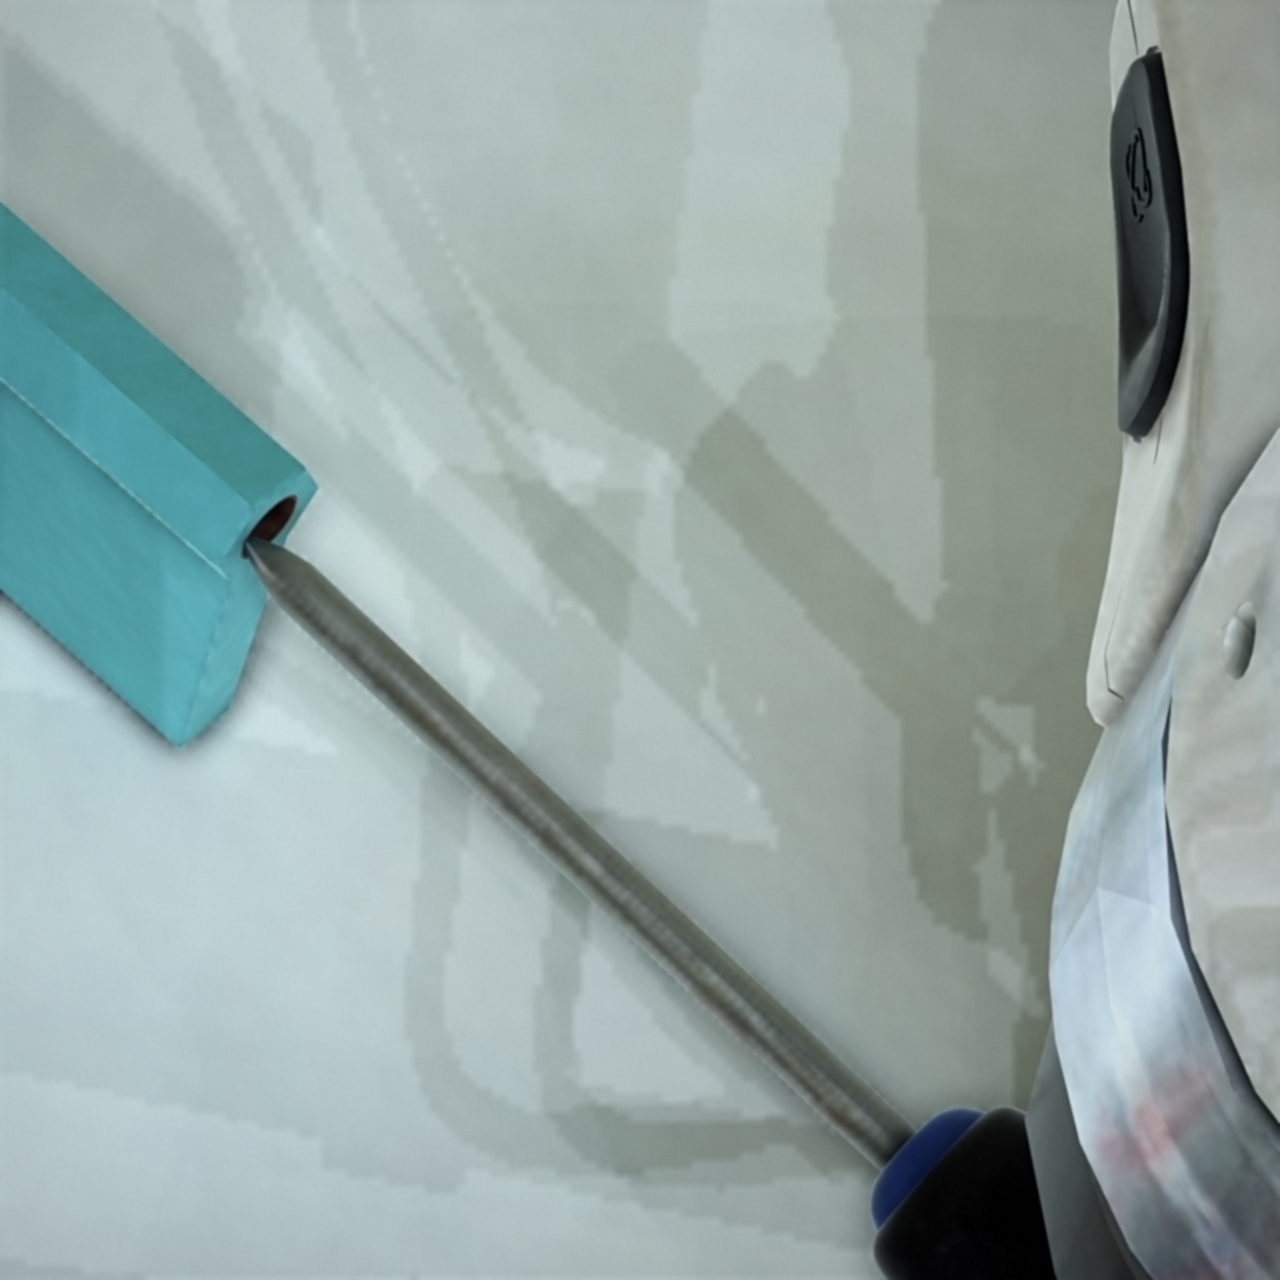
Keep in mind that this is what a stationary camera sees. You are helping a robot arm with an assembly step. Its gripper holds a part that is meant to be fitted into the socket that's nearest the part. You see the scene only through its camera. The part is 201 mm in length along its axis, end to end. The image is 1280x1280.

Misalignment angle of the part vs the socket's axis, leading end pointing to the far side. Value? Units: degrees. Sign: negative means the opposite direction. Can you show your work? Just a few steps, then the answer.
Leading end at [247, 540]
50 mm back along its center line: [566, 833]
If it were straight, that would be at [568, 822]
The difference has a component of 6.4 px to the far side
At about 1.8 px/mm, that's 6.4 / 1.8 = 3.6 mm
Its rear end leans asin(3.6 / 50) = 4° that way, so its leading end points to the near side
Final answer: -4
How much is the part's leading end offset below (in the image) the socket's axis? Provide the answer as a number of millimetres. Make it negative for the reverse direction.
2.8
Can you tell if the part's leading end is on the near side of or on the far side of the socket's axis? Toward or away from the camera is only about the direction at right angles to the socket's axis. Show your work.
Leading end at [247, 540], socket at [269, 526]
Gap along the axis ≈ 0.3 mm
Pushed straight in, it lands at [245, 538]
Its miss has a component of 9.9 px to the near side
Scale that way ≈ 2.48 px/mm
Offset = 9.9 / 2.48 = 4.0 mm
Final answer: Near side
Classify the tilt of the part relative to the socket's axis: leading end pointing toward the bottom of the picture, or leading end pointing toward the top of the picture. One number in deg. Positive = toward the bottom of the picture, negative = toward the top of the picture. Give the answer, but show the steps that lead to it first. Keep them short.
Leading end at [247, 540]
50 mm back along its center line: [566, 833]
If it were straight, that would be at [568, 822]
The difference has a component of 9.6 px toward the bottom of the picture
At about 8.87 px/mm, that's 9.6 / 8.87 = 1.1 mm
Its rear end leans asin(1.1 / 50) = 1° that way, so its leading end points toward the top of the picture
Final answer: -1
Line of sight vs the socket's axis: 74°
